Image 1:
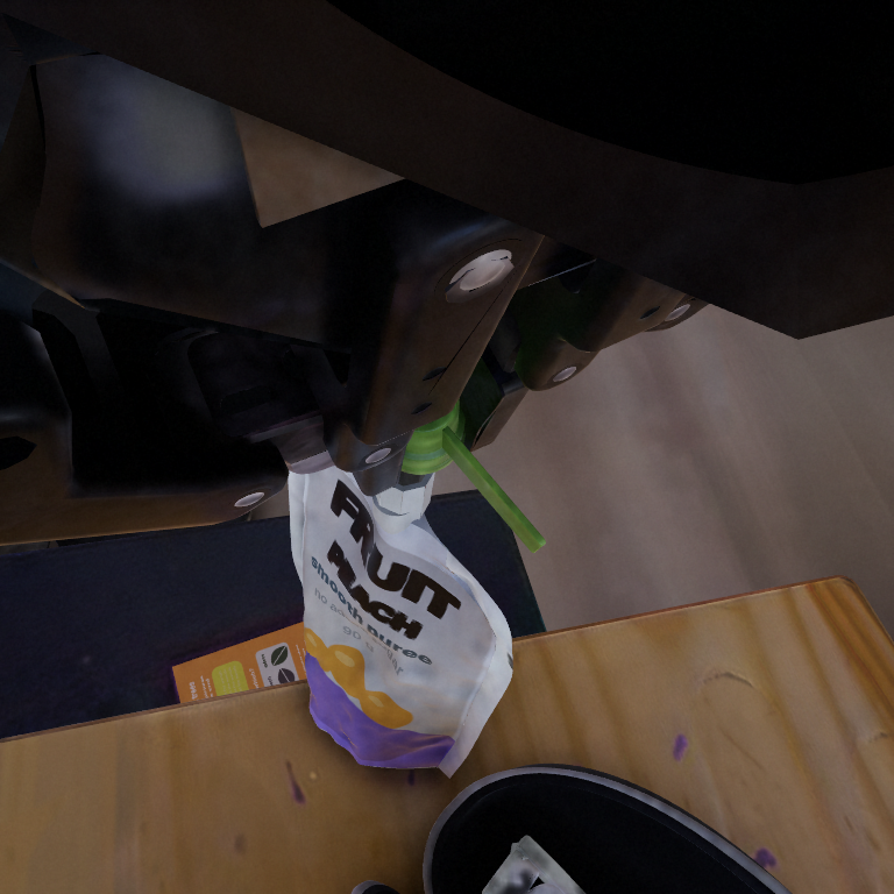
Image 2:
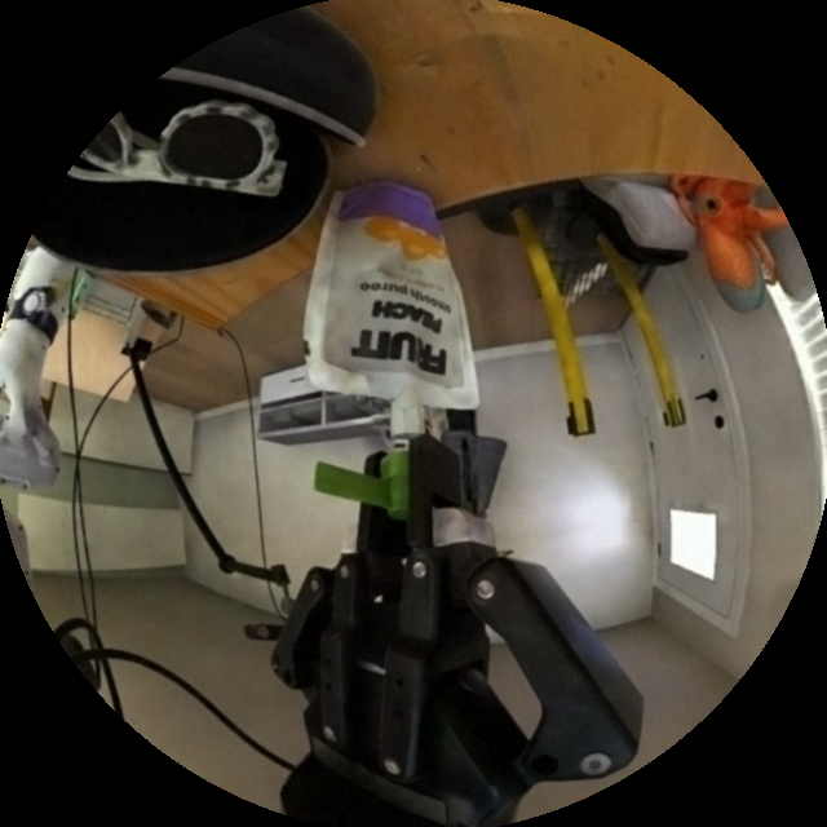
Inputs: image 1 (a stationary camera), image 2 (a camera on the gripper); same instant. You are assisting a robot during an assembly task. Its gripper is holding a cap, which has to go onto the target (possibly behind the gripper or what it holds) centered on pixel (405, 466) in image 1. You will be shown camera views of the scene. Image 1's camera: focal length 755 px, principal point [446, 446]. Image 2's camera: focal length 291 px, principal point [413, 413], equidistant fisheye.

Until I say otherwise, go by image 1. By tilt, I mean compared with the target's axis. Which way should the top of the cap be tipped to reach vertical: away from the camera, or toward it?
away

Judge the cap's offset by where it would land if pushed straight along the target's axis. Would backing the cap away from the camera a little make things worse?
Yes

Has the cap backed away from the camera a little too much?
Yes

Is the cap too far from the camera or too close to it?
Too far from the camera, by 2 mm.

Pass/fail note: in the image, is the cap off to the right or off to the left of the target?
Off to the right

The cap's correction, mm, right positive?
-2 mm

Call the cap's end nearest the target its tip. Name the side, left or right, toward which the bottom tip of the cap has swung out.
right
